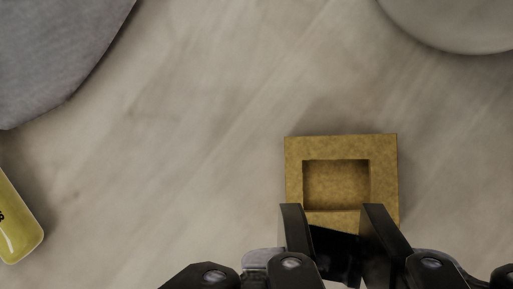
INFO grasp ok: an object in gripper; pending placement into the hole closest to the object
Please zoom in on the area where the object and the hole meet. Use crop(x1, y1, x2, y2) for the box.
crop(230, 109, 410, 289)
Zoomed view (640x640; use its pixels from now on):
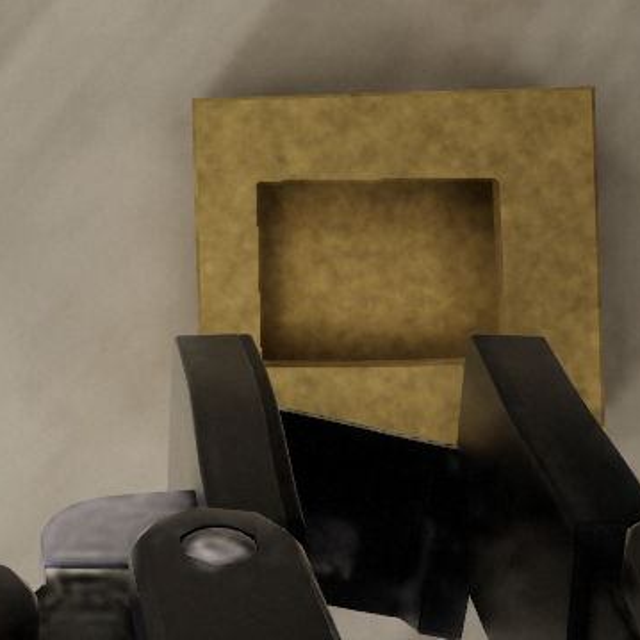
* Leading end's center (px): [332, 510]
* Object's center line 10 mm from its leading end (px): [352, 531]
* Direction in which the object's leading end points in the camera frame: [-0.04, 0.02, 1.00]

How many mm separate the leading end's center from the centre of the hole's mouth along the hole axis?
Hard to tell when looking along the axis: roughly 21 to 43 mm. A look from the side would settle it.
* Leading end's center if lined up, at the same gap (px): [404, 298]
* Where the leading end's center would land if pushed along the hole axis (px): [320, 452]

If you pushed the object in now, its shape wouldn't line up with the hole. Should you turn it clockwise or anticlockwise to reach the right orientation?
Turn it anticlockwise.

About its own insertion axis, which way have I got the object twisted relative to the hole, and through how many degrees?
Clockwise, through 13 degrees.

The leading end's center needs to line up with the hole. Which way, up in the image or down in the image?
Up

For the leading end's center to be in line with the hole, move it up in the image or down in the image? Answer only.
Up

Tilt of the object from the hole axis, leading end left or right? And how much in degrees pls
Left, 7°

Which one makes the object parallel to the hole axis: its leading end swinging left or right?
Right
